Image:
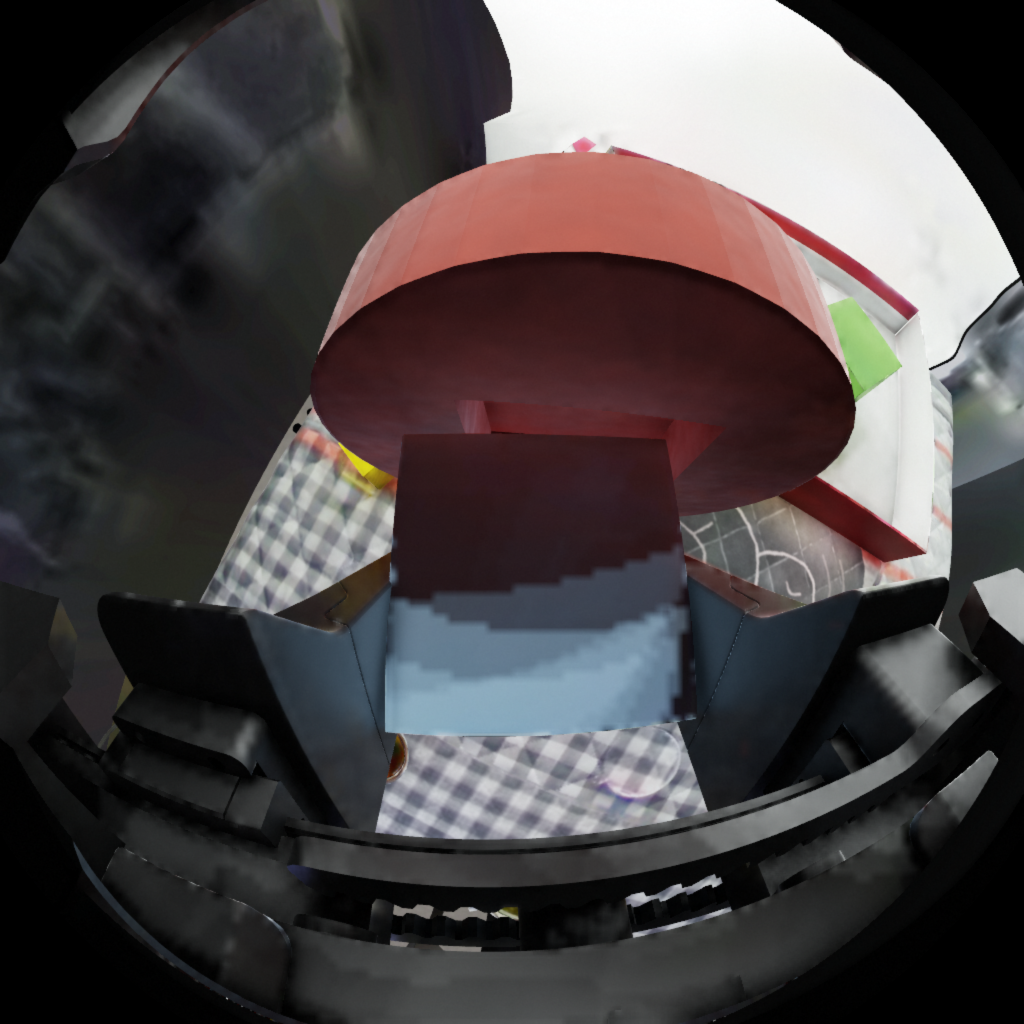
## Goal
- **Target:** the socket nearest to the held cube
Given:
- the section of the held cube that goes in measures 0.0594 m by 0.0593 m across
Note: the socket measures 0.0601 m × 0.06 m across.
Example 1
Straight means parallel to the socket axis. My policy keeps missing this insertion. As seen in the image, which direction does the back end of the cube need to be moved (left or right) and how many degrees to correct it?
Left, 7.1 degrees
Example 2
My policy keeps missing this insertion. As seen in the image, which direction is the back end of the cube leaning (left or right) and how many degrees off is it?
Right, 7.1 degrees
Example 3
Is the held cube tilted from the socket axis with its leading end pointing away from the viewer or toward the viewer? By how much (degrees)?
Away, 6.7°
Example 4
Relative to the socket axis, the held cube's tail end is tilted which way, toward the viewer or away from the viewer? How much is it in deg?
Toward, 6.7°
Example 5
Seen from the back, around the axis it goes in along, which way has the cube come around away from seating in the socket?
Clockwise
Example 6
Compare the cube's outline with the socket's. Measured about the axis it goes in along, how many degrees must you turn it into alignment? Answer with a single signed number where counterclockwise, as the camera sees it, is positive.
+4.8 degrees
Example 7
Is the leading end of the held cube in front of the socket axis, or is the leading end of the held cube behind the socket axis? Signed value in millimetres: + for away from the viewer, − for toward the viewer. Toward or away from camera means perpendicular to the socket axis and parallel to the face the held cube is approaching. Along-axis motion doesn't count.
+3.9
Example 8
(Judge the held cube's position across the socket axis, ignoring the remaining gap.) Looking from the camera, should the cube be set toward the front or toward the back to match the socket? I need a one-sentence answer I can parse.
It should be set toward the front.
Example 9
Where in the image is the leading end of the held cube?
[527, 488]
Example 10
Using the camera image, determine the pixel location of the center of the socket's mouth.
[580, 459]
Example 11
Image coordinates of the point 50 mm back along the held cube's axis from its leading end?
[532, 674]
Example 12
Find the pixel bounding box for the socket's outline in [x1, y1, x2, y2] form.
[451, 399, 728, 498]
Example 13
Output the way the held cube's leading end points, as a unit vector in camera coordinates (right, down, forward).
[-0.01, -0.94, 0.34]
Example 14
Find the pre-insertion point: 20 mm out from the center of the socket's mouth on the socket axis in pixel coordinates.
[575, 531]
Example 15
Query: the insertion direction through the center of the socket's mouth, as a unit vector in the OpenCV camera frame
[0.10, -0.97, 0.22]
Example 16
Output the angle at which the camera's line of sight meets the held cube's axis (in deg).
66.7°
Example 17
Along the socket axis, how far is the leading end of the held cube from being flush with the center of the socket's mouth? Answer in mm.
8.1 mm
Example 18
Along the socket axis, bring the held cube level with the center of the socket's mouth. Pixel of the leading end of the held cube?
[530, 460]
